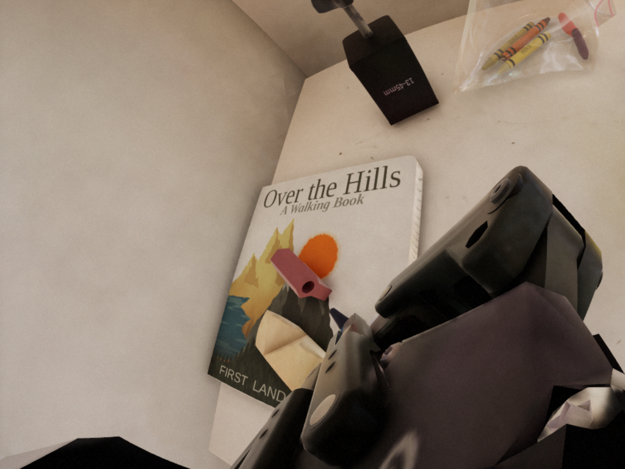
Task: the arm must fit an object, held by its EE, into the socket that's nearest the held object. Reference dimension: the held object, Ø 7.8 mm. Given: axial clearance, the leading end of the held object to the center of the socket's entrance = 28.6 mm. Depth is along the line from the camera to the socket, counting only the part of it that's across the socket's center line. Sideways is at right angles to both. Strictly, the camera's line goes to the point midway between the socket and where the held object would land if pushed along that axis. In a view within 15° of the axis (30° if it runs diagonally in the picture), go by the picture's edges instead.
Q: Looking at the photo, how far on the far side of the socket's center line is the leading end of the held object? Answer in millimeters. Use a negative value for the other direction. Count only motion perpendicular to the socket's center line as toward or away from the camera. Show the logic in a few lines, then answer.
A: Leading end at (331, 309), socket at (308, 287)
Gap along the axis ≈ 28.6 mm
Pushed straight in, it lands at (303, 279)
Its miss has a component of 8.9 px towards the camera
Scale that way ≈ 1.14 px/mm
Offset = 8.9 / 1.14 = 7.8 mm
Answer: -7.8

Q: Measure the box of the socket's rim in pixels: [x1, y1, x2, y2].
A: [301, 281, 314, 293]

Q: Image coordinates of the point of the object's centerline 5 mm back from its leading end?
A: (337, 316)

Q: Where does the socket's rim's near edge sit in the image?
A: (304, 283)

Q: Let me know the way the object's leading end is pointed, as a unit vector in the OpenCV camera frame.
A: [-0.56, -0.49, 0.67]

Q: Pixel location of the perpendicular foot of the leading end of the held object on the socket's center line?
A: (336, 317)
